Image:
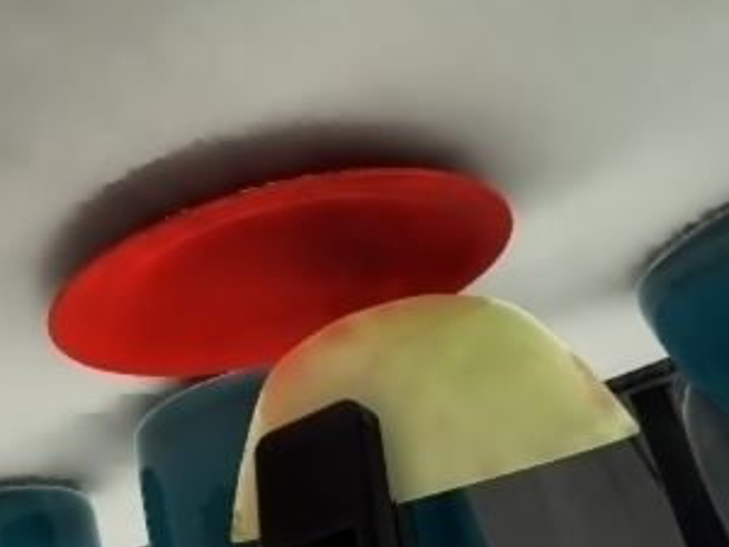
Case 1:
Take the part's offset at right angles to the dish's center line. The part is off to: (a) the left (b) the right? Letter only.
b

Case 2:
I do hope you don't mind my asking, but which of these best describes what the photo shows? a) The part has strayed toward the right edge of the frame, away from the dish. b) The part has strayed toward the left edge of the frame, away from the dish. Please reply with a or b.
a

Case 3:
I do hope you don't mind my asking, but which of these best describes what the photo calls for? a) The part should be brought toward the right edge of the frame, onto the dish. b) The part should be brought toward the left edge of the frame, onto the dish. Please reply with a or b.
b

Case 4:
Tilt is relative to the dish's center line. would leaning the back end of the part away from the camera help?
no

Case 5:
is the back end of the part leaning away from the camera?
yes

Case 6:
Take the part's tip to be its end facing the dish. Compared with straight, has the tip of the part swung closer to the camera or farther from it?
closer
